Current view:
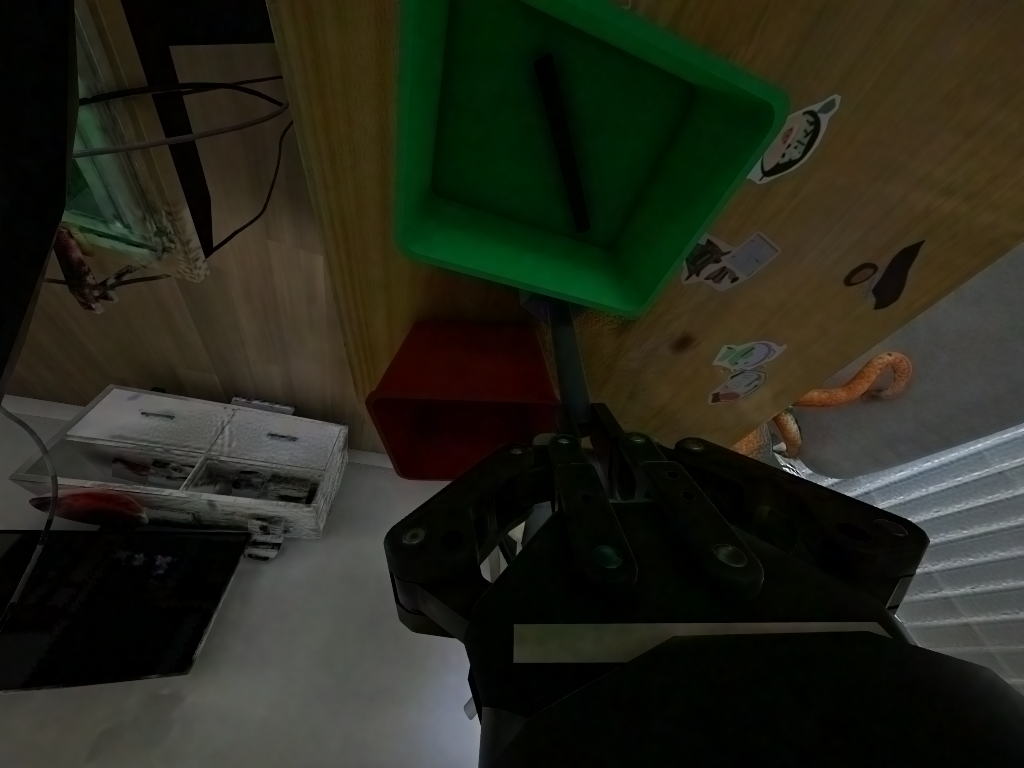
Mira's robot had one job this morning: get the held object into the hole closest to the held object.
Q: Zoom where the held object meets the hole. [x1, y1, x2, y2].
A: [490, 260, 600, 370]
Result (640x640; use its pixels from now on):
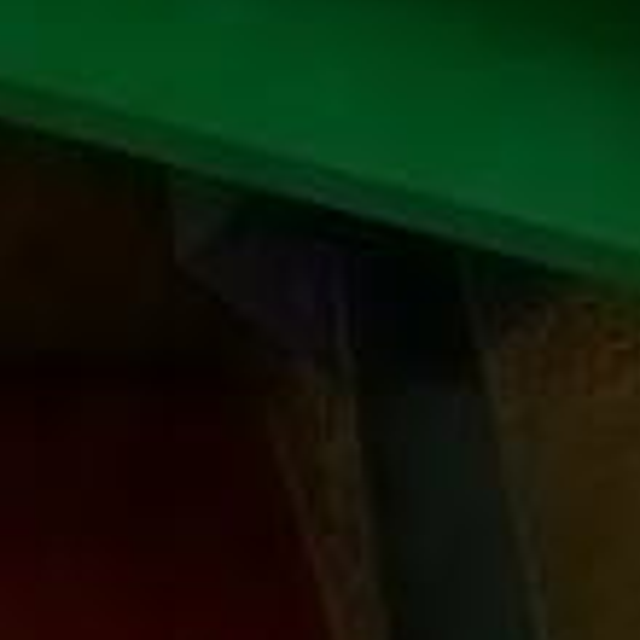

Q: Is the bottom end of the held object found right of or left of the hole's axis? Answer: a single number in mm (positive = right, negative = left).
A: 3

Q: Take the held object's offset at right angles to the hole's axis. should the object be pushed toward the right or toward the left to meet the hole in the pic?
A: toward the left

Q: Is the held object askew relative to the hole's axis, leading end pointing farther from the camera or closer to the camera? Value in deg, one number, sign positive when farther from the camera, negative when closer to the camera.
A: -2

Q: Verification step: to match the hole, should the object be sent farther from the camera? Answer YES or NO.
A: YES

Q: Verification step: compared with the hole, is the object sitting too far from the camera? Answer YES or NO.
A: NO

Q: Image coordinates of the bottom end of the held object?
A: [394, 256]

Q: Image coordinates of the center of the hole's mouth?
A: [375, 276]

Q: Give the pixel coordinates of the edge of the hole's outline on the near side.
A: [362, 210]

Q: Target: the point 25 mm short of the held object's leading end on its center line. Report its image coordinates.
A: [418, 390]

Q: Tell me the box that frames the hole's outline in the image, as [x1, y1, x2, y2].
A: [297, 209, 453, 339]

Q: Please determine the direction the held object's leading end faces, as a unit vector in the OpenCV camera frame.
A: [-0.02, -0.77, 0.64]

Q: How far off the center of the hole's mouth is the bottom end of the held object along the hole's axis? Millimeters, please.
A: 3 mm

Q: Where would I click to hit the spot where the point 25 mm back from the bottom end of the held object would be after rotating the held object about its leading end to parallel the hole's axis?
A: [420, 385]

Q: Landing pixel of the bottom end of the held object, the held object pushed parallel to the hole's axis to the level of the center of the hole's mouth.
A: [392, 244]

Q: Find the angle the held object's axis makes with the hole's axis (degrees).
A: 2
